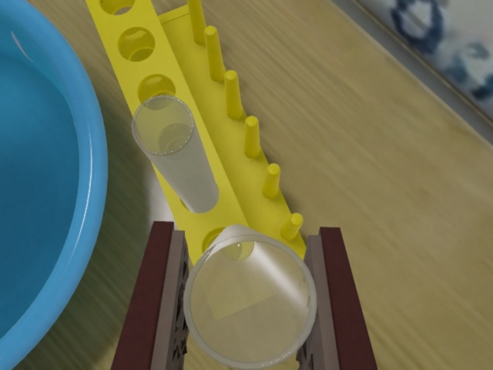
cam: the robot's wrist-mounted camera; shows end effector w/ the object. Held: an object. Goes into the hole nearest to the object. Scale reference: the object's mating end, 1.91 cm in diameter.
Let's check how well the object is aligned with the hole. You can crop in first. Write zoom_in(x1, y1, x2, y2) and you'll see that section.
zoom_in(150, 150, 290, 290)
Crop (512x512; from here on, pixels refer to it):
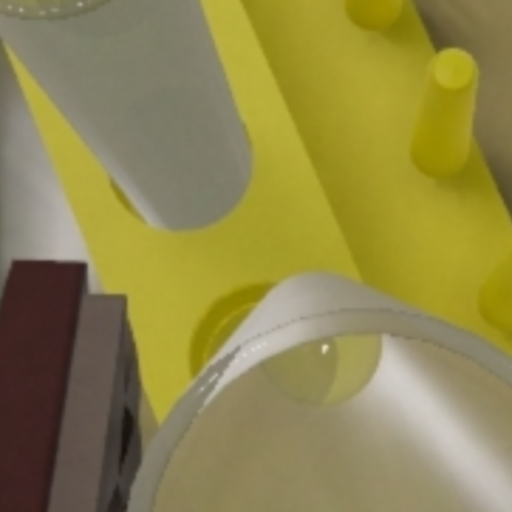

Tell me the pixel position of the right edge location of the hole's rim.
(338, 356)

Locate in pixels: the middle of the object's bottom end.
(318, 338)

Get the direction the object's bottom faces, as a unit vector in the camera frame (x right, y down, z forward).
[-0.03, 0.07, 1.00]

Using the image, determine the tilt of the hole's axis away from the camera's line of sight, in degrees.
5.6 deg

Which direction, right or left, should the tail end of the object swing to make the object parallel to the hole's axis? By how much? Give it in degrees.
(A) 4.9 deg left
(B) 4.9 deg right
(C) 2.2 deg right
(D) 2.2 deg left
D

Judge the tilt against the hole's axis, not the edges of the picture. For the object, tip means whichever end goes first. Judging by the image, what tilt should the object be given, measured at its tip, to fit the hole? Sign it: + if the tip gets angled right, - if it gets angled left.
2.2°

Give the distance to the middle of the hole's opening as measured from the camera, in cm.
28.0 cm

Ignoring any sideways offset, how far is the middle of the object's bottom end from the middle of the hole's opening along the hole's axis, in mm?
Can't tell exactly from nearly end-on: about 0 to 20 mm. A look from the side would help.

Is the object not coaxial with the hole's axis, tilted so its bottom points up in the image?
yes

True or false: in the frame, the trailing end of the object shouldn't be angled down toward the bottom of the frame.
True

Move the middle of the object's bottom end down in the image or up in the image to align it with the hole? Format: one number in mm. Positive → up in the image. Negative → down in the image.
-2.3

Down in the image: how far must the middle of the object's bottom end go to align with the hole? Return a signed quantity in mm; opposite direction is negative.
2.3

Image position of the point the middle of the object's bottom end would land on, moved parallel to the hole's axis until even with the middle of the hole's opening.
(318, 340)

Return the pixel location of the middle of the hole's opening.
(263, 356)
